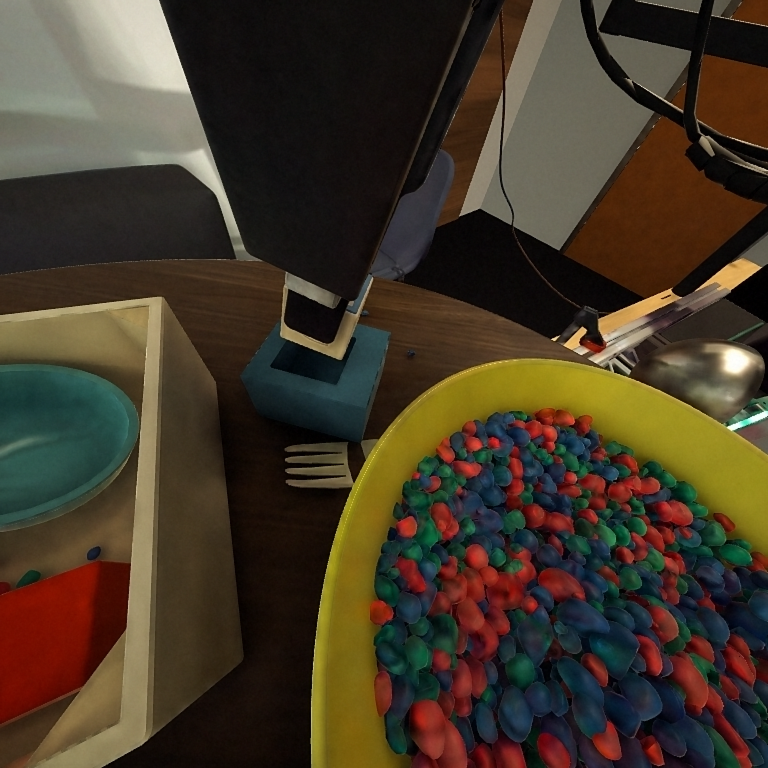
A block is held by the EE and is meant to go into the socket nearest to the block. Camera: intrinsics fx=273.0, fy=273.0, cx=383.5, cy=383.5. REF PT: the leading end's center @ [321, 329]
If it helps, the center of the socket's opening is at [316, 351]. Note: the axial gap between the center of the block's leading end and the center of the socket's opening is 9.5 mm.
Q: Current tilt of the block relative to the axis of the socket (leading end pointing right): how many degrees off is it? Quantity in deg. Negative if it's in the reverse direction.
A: -11.7
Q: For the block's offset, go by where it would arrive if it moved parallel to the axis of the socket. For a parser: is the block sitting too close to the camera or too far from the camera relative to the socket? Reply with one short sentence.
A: It is too far from the camera.
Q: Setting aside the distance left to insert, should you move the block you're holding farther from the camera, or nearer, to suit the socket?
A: Nearer
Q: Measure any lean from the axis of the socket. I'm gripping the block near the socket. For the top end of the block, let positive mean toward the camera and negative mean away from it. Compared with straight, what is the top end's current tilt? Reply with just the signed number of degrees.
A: 3.9
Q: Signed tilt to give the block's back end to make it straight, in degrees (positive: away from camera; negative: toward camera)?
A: +3.9°
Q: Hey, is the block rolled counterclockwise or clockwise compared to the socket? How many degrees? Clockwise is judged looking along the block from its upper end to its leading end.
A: counterclockwise, 1.6 degrees
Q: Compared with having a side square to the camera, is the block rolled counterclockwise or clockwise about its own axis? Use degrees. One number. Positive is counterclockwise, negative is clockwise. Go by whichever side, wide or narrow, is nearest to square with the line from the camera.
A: -9.3
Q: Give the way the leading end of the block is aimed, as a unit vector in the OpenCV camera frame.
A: [-0.34, 0.53, 0.78]
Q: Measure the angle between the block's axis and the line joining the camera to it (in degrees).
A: 44.2 degrees
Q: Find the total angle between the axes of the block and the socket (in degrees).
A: 12.3 degrees
